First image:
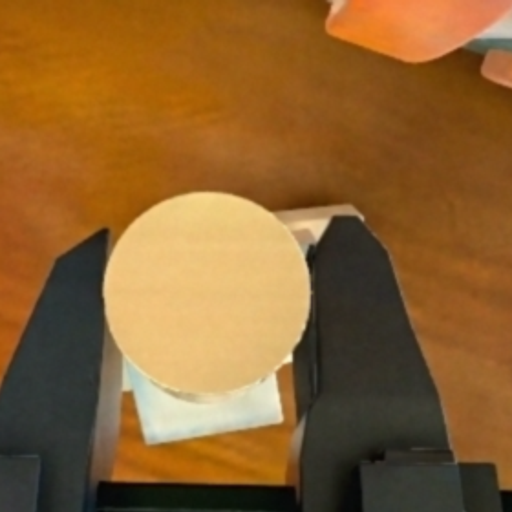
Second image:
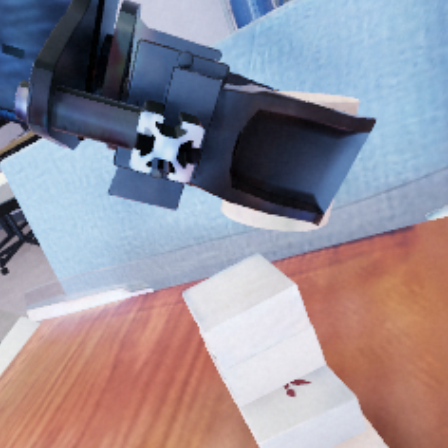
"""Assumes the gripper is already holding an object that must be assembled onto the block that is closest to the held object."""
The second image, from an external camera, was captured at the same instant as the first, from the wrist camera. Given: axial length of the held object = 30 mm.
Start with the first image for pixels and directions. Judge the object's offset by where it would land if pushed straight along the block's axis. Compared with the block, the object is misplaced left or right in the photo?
Right
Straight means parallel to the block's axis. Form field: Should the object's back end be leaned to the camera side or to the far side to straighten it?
The back end should be leaned 29° to the far side.
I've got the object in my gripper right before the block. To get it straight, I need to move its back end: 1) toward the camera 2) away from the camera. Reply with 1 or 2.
2
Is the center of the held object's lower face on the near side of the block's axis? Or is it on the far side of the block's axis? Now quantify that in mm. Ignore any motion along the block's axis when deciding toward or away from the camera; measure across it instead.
near side, 19 mm
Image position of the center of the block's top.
[201, 374]
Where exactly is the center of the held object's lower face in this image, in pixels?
[206, 321]
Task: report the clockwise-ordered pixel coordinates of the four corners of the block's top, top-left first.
[115, 323], [262, 296], [284, 423], [145, 446]
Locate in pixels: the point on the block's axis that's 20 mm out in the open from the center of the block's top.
[203, 420]
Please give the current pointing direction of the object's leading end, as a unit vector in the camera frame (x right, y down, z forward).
[0.04, 0.19, 0.98]
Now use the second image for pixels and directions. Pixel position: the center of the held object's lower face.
[273, 214]
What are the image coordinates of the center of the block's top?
[233, 288]
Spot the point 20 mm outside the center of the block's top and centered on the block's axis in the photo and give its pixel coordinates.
[208, 233]
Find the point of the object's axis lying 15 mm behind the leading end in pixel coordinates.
[284, 158]
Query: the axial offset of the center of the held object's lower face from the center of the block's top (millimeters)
18 mm
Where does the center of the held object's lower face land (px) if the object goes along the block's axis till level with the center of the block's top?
[291, 265]
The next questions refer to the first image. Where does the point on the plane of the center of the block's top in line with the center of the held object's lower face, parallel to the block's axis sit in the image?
[204, 291]
